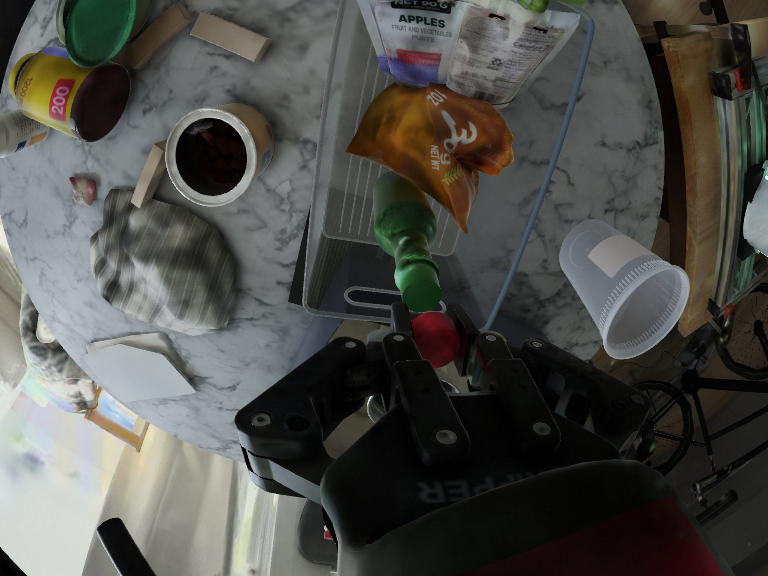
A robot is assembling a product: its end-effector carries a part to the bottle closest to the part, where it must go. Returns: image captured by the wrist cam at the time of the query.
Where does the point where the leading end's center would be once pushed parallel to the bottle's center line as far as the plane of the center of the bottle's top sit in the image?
(423, 303)
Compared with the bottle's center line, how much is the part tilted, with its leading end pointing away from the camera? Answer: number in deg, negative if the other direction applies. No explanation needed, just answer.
6.3
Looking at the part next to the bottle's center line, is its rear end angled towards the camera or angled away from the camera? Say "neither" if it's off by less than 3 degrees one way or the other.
Towards
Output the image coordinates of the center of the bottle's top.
(421, 296)
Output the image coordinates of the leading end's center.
(430, 332)
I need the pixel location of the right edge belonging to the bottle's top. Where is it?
(441, 292)
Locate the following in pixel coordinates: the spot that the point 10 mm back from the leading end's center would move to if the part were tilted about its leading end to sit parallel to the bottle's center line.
(433, 347)
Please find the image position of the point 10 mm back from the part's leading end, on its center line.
(434, 345)
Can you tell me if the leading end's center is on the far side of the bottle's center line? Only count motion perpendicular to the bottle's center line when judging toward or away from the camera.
Yes
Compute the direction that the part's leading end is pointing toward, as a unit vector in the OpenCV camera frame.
[-0.06, -0.46, 0.88]
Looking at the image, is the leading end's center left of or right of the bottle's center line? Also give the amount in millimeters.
0 mm
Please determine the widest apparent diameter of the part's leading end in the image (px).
50
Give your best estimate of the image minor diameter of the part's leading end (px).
39
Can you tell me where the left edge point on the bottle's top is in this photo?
(402, 301)
